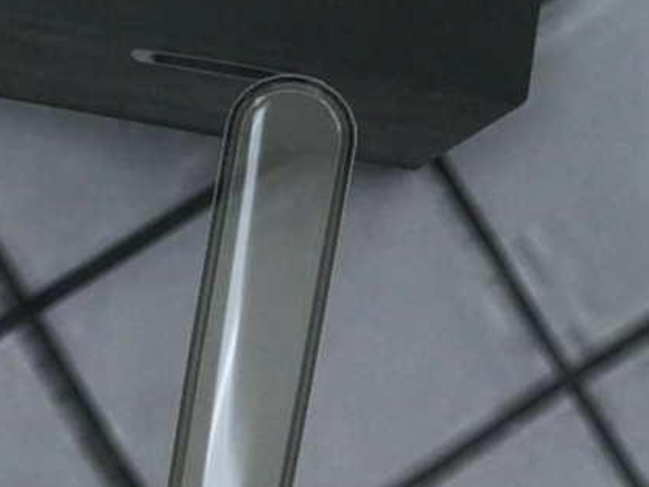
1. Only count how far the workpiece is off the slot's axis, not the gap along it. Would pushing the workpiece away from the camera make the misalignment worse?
No
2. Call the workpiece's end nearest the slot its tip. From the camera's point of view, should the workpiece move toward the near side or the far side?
Toward the far side.
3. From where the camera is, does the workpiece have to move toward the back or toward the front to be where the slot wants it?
back
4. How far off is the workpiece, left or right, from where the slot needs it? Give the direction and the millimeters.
5.9 mm right
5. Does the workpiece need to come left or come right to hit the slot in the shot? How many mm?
Left, 5.9 mm
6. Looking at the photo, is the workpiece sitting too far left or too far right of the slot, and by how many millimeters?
Too far right, 5.9 mm
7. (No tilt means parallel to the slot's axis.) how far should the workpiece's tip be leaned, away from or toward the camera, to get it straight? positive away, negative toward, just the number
+11°
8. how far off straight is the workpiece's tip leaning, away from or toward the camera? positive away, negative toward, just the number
-11°
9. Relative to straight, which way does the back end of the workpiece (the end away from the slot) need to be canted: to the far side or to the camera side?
Camera side
